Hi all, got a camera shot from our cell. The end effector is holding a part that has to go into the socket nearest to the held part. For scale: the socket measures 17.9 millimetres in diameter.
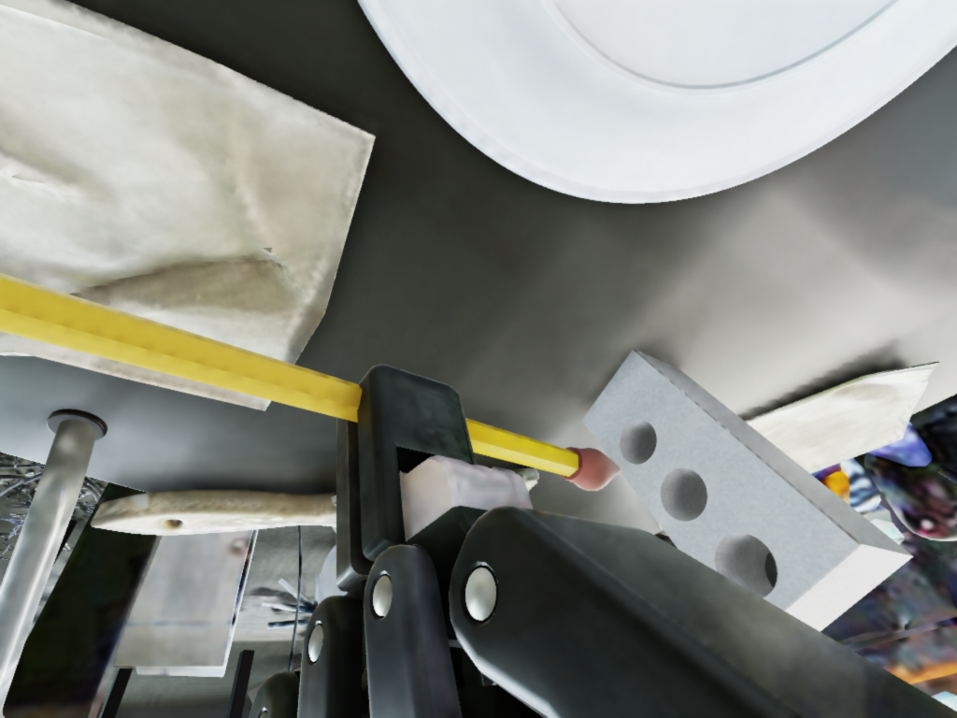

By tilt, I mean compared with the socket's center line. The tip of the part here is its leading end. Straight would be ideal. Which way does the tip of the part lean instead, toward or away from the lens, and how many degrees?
Away from the lens, 9°

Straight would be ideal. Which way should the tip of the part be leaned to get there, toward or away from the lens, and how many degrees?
Toward the lens, 9°

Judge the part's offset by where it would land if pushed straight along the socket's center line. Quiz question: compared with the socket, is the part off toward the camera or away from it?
Away from it
